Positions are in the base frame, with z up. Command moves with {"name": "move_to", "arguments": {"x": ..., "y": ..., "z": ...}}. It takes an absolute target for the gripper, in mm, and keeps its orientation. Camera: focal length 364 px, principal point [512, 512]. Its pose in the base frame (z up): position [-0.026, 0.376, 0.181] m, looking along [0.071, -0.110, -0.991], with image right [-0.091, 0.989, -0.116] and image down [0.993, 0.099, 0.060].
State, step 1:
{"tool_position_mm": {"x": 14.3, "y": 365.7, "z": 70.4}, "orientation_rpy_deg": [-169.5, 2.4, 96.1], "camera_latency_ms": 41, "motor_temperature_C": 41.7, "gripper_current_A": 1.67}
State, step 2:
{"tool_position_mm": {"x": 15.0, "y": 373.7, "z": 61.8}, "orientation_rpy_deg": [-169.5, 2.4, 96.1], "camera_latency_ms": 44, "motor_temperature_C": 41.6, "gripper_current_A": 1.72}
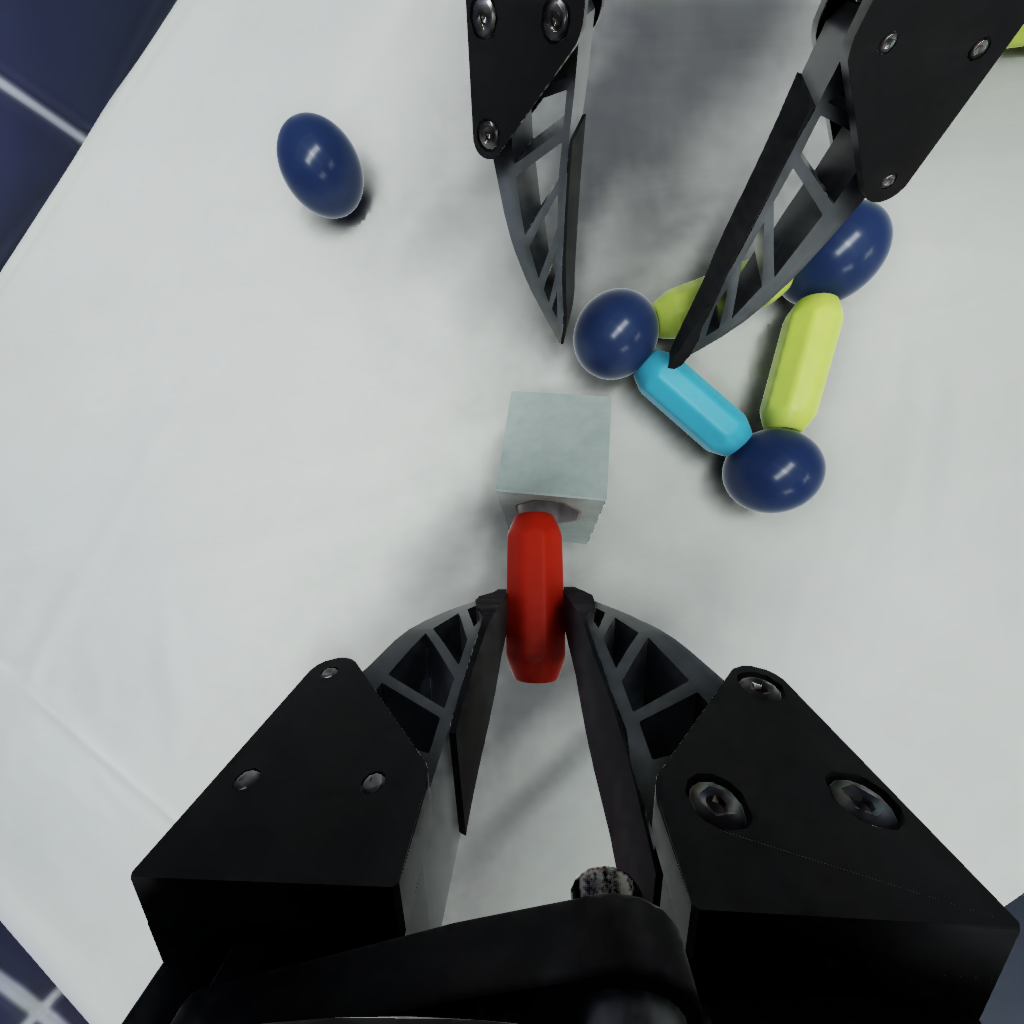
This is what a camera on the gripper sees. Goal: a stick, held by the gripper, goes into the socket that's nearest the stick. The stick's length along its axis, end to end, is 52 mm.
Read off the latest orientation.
[-169.5, 2.4, 96.1]

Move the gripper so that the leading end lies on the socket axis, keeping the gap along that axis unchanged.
{"name": "move_to", "arguments": {"x": 15.1, "y": 378.2, "z": 61.5}}

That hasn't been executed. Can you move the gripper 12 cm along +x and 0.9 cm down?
{"name": "move_to", "arguments": {"x": 135.0, "y": 373.7, "z": 52.8}}
